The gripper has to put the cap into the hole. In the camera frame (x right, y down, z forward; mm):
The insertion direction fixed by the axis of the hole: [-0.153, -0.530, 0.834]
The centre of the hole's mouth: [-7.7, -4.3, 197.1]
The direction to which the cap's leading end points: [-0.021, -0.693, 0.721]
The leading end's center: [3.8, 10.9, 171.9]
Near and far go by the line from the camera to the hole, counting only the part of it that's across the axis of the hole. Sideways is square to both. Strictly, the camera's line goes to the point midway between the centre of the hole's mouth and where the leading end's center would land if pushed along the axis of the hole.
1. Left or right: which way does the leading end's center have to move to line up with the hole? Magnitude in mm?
6.9 mm left
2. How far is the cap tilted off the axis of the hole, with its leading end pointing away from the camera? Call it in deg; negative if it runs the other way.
-10
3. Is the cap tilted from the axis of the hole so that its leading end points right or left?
Right
